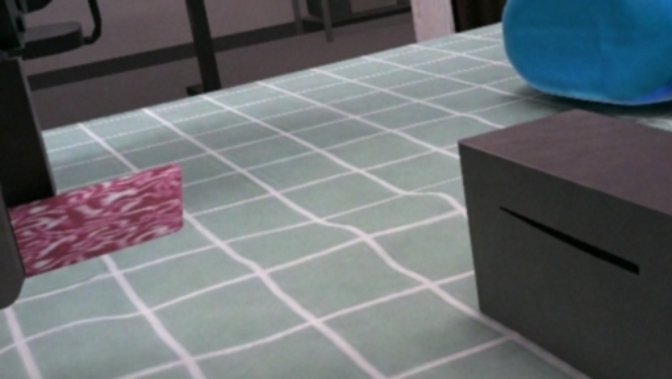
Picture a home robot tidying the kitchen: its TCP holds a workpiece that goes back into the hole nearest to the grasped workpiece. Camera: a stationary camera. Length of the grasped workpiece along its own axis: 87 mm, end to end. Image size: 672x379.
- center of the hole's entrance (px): (562, 237)
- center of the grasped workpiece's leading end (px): (182, 192)
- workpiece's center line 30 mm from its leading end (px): (45, 230)
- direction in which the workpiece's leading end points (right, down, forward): [0.95, -0.28, 0.13]
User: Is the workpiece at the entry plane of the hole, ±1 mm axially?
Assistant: no
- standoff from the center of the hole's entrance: 80 mm
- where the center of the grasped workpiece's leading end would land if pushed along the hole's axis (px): (495, 111)
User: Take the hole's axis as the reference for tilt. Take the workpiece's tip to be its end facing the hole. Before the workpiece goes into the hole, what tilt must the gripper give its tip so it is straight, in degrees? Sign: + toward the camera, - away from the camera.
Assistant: -15°
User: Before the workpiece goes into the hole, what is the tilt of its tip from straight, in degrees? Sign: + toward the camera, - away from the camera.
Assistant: +15°
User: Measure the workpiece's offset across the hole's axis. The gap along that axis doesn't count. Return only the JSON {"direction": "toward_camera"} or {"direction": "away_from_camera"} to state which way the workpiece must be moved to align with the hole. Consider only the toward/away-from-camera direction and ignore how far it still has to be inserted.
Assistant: {"direction": "toward_camera"}
